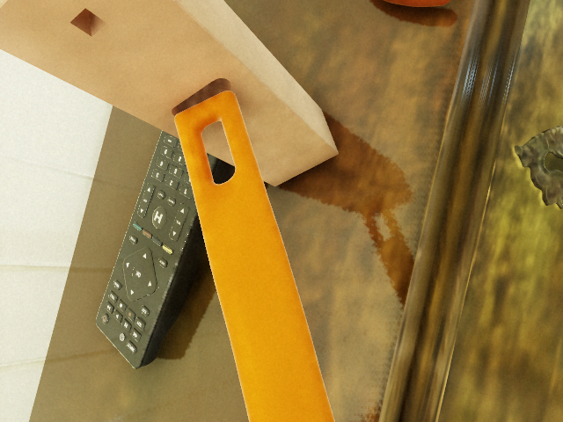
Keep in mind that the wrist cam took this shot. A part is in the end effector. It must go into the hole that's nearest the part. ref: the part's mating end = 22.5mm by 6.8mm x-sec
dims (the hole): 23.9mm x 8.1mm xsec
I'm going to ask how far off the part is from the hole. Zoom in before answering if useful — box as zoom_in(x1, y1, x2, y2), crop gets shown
zoom_in(10, 0, 330, 320)
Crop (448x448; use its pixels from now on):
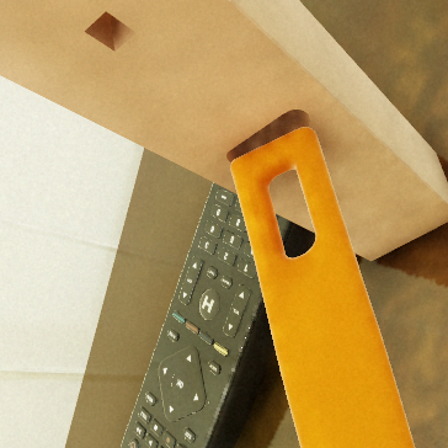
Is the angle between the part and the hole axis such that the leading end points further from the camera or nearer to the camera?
Further
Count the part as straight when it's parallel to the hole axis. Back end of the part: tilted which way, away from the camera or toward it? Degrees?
Toward the camera, 2.4°
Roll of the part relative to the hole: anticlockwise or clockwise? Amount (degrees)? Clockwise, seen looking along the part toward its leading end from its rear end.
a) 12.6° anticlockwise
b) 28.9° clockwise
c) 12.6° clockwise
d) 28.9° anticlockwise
c
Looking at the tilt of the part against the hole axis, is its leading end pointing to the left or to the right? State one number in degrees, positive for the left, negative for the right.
1.1
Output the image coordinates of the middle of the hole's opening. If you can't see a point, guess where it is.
[268, 139]
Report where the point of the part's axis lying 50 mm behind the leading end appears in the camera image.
[325, 334]
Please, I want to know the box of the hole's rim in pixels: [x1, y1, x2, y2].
[227, 109, 310, 166]
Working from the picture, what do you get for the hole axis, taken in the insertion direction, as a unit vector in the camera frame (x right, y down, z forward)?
[-0.28, -0.90, 0.35]
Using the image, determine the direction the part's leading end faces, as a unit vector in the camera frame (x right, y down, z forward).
[-0.30, -0.87, 0.38]
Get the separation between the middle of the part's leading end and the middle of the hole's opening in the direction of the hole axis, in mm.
3 mm
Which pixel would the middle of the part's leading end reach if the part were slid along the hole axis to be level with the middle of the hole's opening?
[269, 137]
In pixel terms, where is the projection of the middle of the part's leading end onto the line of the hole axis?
[270, 147]
